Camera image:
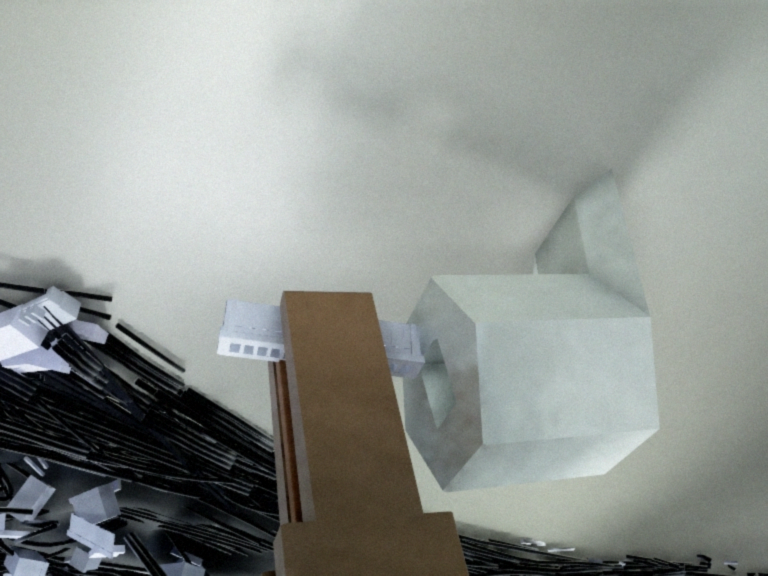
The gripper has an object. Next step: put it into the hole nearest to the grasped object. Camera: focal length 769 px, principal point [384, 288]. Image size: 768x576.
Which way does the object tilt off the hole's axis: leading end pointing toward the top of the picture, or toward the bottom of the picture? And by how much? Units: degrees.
10° down
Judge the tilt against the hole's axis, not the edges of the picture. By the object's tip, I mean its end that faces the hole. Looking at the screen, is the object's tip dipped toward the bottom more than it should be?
Yes
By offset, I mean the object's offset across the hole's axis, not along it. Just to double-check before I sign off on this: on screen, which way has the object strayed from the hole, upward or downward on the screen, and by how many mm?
Upward, 5.0 mm
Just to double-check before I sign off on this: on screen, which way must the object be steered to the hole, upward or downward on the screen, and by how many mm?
Downward, 5.0 mm
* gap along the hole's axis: 0.5 mm
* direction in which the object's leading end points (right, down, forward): [0.97, 0.14, 0.21]
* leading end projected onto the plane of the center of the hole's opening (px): [422, 350]
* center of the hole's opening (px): [436, 382]
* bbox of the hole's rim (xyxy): [418, 334, 456, 430]
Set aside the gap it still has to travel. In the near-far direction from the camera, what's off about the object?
It's too far from the camera.
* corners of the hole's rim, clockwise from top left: [436, 334], [456, 402], [436, 430], [418, 364]
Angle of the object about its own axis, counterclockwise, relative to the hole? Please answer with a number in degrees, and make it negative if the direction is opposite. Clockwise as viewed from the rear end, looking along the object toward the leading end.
2
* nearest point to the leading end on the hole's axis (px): [433, 382]
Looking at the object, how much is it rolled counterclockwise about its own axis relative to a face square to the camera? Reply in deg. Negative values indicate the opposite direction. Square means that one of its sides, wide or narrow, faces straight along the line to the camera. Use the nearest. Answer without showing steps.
36
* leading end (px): [419, 351]
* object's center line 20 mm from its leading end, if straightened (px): [296, 356]
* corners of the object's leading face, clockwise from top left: [422, 322], [425, 362], [416, 379], [414, 340]
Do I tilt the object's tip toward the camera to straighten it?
No.
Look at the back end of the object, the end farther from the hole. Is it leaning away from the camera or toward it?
Away
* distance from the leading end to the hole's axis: 7.0 mm
